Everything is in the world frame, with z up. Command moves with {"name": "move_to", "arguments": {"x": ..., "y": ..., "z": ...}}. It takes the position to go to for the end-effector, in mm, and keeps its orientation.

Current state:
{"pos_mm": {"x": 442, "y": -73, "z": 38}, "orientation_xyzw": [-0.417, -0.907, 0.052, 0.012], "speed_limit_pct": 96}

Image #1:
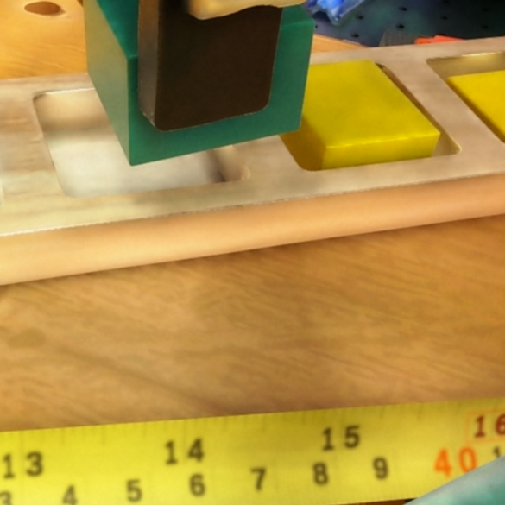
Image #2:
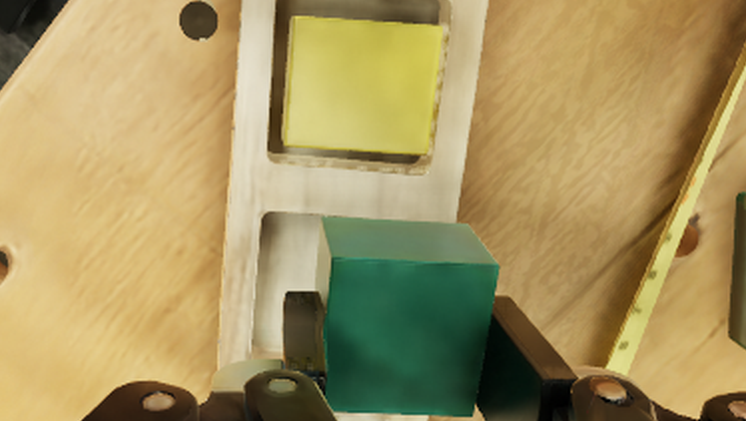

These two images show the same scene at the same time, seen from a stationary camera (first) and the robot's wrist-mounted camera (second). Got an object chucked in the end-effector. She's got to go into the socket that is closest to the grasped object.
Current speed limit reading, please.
96%
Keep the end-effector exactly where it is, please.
{"name": "move_to", "arguments": {"x": 442, "y": -73, "z": 38}}
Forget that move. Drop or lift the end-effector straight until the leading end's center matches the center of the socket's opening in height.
{"name": "move_to", "arguments": {"x": 442, "y": -73, "z": 24}}
